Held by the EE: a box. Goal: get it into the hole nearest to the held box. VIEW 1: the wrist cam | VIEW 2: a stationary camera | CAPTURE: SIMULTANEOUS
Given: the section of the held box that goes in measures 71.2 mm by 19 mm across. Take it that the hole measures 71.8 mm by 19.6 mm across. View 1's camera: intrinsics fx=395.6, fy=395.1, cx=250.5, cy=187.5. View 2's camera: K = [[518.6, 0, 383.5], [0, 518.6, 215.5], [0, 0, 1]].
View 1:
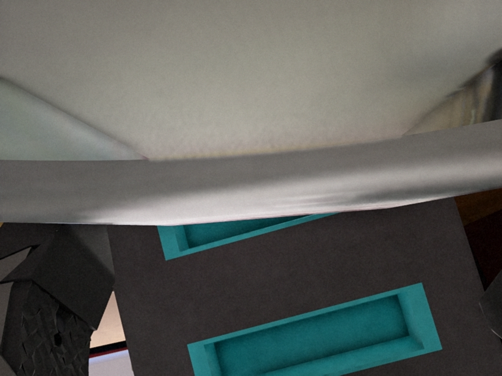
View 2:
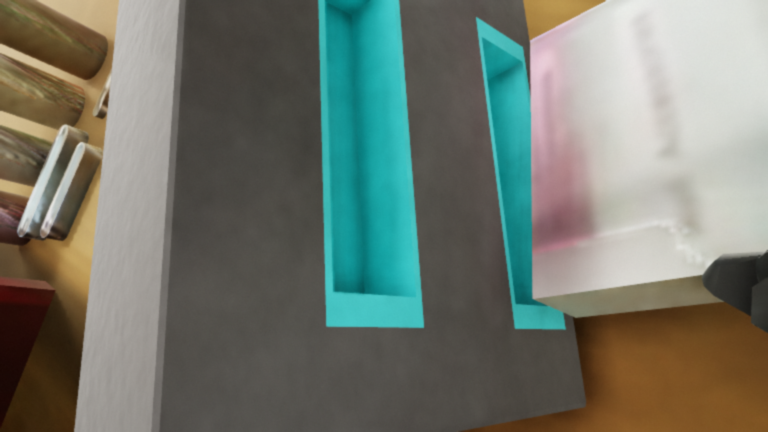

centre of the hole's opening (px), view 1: [270, 198]
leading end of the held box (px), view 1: [275, 188]
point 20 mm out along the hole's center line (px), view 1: [268, 195]
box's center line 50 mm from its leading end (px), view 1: [280, 164]
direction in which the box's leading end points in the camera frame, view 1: [0.04, 0.10, 0.99]
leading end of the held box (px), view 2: [551, 170]
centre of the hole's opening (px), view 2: [519, 168]
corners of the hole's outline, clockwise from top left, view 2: [481, 36], [522, 61], [559, 307], [515, 304]
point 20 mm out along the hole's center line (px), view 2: [592, 142]
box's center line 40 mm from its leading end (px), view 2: [734, 116]
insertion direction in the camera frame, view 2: [-0.67, 0.24, 0.70]
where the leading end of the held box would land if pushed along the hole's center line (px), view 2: [525, 179]
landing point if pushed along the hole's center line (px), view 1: [276, 190]
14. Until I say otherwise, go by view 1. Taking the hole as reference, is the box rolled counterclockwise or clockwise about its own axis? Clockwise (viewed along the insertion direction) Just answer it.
clockwise
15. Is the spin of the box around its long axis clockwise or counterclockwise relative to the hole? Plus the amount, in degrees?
clockwise, 11°
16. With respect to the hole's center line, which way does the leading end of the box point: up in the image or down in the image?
down
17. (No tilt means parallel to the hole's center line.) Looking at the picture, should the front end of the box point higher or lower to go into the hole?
higher
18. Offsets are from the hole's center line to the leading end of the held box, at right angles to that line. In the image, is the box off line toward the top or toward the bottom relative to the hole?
Toward the top
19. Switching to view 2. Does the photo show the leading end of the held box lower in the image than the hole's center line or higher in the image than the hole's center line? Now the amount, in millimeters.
lower, 3.4 mm
